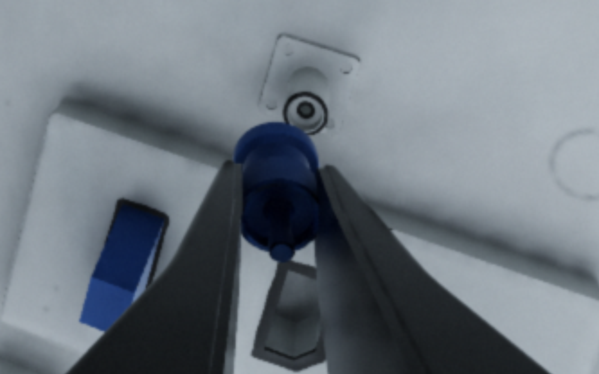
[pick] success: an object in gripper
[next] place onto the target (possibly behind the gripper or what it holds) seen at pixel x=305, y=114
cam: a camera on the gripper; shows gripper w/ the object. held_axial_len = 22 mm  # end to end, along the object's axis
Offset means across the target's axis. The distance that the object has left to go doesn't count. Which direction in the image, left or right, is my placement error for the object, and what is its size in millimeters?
Left, 4.1 mm
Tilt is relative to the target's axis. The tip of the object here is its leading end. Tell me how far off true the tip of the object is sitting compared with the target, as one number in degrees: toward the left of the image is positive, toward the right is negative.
8°
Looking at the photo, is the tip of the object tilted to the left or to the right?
To the left.
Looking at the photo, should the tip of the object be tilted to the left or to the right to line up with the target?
To the right.
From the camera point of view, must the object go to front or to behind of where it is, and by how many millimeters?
To front, 2.6 mm
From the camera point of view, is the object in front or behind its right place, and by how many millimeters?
Behind, 2.6 mm
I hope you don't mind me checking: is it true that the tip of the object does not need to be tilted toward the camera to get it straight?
Yes
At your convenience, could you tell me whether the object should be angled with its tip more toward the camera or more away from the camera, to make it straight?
Away
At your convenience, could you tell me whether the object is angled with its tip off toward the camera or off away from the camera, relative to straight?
Toward
